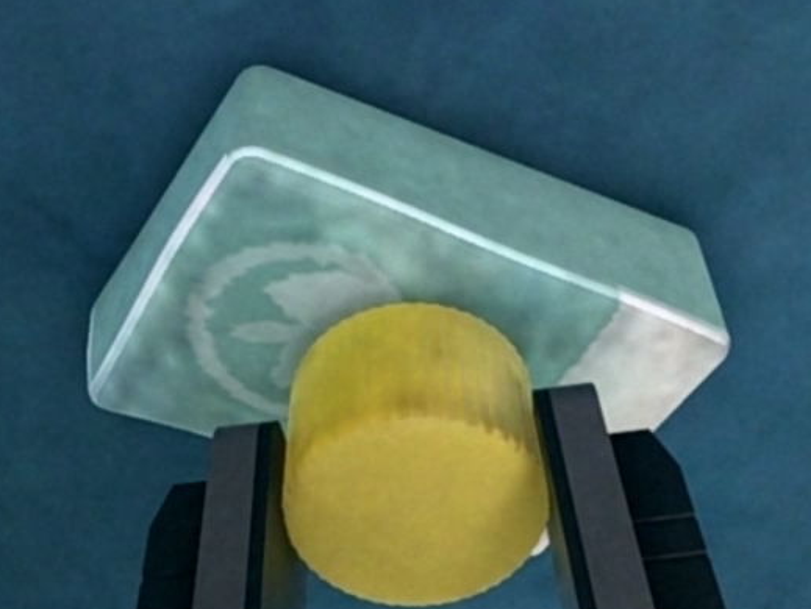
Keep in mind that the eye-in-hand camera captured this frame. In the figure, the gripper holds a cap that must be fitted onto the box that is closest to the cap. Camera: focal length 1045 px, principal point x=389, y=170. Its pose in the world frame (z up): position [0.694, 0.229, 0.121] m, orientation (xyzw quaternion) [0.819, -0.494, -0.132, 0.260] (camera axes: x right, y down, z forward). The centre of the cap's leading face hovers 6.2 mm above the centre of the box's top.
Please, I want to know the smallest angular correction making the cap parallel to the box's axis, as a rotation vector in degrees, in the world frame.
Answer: [4, -4, 0]

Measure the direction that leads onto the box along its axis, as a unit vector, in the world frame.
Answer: [0.00, 0.00, -1.00]

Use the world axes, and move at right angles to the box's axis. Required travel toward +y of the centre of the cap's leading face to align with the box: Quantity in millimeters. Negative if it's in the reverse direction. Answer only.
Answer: -2

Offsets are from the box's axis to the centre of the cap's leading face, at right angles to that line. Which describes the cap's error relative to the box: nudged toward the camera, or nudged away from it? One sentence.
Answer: It's nudged toward the camera.

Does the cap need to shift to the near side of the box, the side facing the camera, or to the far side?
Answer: far

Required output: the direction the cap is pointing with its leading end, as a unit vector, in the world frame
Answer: [-0.07, -0.07, -0.99]

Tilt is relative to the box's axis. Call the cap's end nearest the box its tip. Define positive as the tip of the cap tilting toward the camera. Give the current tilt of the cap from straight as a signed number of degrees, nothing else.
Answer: -6

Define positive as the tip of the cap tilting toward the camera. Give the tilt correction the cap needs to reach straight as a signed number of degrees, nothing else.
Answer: 6

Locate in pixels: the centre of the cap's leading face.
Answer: x=411, y=399

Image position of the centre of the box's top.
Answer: x=409, y=386

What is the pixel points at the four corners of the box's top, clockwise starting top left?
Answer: x=233, y=140, x=740, y=351, x=536, y=563, x=82, y=419

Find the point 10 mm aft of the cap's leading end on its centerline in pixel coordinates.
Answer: x=413, y=456

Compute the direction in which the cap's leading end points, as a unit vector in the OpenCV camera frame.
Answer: [-0.01, -0.47, 0.88]

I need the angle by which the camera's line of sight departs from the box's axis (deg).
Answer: 46

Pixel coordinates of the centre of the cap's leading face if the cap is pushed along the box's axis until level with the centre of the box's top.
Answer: x=408, y=363
